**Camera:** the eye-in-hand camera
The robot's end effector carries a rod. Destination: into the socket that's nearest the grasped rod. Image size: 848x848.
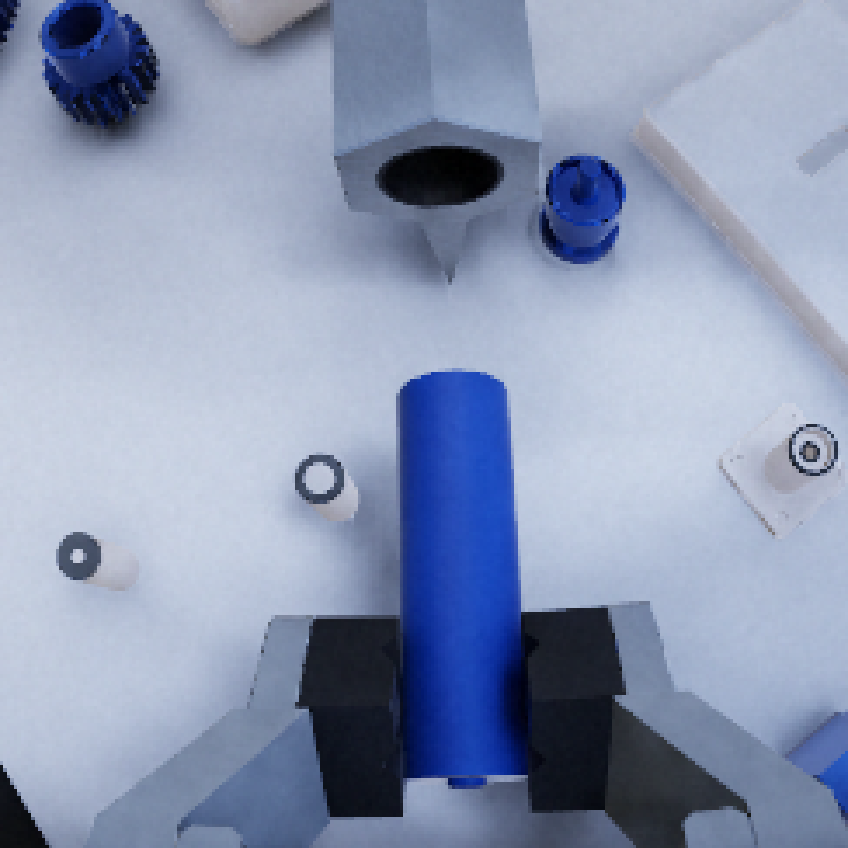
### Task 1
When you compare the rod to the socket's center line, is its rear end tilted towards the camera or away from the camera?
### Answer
Towards
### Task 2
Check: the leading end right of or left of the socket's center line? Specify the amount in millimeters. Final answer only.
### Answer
0 mm
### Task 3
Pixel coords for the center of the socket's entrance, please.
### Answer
(440, 178)
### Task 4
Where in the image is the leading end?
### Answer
(452, 391)
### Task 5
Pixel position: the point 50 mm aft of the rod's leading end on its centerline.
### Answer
(464, 783)
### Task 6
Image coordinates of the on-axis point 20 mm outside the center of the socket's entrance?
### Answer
(448, 312)
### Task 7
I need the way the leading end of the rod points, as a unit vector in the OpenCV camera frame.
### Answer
[-0.01, -0.85, 0.53]
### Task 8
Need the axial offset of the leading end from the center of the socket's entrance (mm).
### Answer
30 mm
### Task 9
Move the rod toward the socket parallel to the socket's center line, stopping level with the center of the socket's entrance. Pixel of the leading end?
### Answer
(440, 185)
